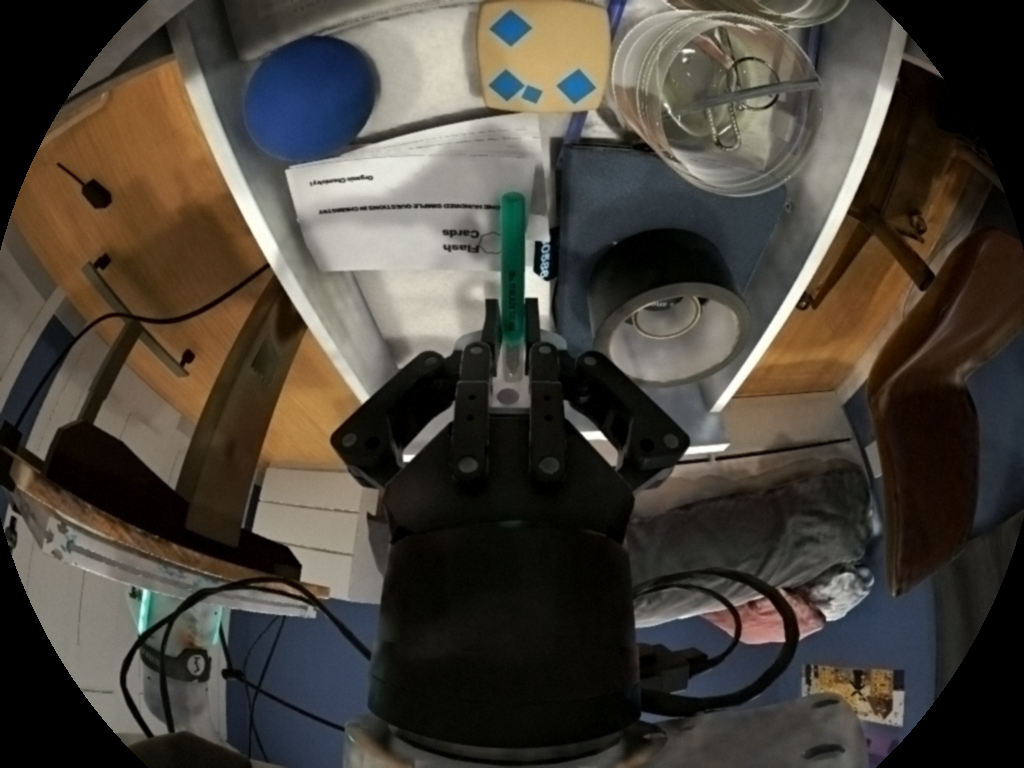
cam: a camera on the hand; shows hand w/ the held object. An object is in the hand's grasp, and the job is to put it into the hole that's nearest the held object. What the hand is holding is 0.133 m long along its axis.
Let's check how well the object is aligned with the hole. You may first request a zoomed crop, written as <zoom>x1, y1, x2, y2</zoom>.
<zoom>460, 320, 570, 430</zoom>
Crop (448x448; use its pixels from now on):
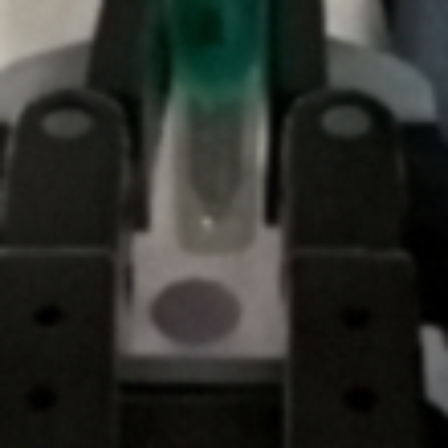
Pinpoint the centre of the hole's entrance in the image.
(195, 311)
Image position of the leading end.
(215, 248)
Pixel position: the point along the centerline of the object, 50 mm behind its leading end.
(216, 44)
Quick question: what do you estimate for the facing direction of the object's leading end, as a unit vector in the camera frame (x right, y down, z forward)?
[0.00, 0.55, 0.84]
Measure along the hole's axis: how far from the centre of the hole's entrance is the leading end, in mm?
18.9 mm
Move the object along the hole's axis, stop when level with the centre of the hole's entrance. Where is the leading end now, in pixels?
(215, 310)
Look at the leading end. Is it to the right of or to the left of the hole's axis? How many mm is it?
right, 3.5 mm
